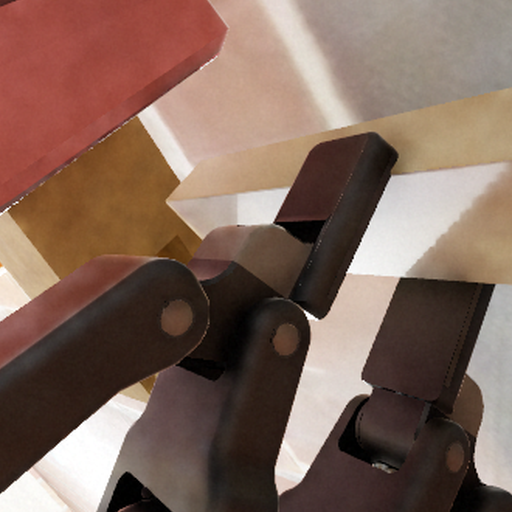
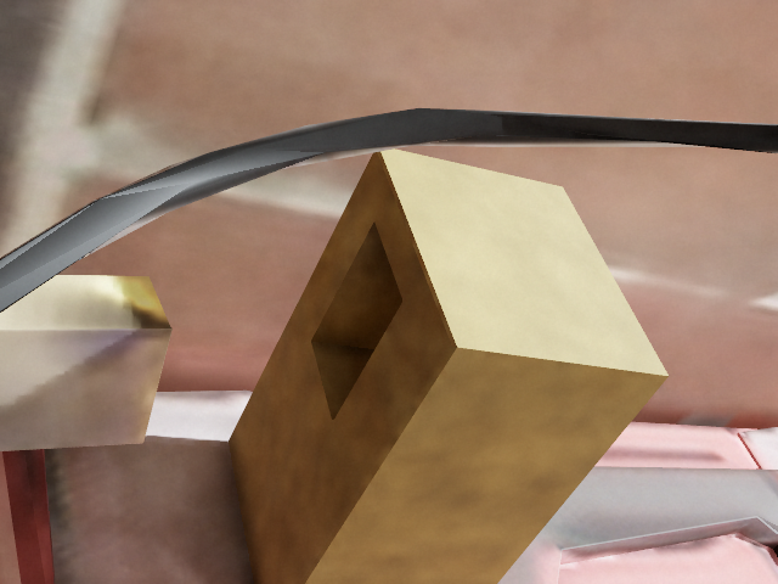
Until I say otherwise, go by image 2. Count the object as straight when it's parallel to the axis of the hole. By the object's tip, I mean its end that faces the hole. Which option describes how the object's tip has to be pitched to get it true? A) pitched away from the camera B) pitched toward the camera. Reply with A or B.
B
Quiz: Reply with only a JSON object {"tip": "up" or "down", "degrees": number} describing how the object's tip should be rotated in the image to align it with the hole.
{"tip": "down", "degrees": 7}
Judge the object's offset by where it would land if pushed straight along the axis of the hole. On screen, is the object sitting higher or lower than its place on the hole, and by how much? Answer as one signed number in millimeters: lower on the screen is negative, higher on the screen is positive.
-14.4 mm
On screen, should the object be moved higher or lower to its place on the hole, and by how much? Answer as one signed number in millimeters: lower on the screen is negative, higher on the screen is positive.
+14.4 mm
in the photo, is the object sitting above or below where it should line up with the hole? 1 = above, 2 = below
2
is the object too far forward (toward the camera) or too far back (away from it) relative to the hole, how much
too far back, 27.9 mm
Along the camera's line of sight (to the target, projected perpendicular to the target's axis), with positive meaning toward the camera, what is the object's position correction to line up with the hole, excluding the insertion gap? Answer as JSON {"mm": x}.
{"mm": 27.9}
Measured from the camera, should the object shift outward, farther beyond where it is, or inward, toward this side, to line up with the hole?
Inward
